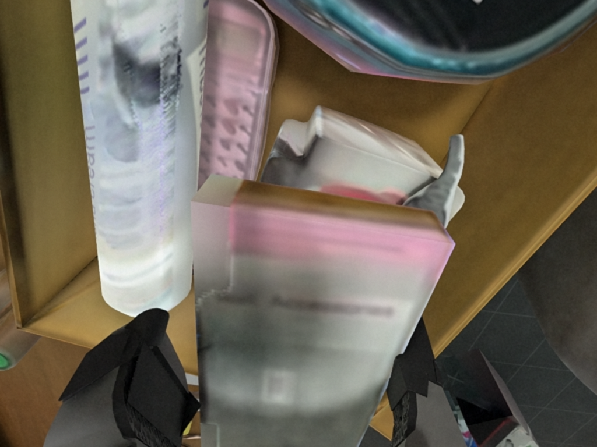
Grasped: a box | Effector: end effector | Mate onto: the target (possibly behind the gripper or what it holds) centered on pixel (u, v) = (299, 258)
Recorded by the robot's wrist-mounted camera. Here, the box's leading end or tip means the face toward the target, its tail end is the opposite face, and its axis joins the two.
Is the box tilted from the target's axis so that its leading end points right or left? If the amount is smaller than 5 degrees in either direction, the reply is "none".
none
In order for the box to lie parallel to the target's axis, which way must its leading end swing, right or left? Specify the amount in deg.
0 degrees
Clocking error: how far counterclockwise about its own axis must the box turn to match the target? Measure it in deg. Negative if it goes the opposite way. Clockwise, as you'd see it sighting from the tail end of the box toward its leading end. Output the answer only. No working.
-13
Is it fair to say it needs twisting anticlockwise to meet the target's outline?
No
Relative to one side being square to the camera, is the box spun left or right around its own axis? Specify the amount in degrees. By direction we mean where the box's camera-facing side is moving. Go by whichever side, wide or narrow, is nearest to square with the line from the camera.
5 degrees right
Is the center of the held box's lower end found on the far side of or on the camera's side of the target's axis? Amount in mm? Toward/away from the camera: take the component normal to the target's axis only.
3.9 mm to the far side
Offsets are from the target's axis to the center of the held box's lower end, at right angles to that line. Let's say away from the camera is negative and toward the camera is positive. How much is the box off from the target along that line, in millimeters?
-3.9 mm
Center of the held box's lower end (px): (294,339)
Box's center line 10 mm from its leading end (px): (292,359)
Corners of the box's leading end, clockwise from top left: (211,173), (434,207), (341,434), (210,417)
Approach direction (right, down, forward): [0.05, -0.50, 0.86]
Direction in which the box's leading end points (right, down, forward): [0.04, -0.51, 0.86]
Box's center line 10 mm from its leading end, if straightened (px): (292,359)
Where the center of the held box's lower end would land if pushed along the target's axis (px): (300,264)
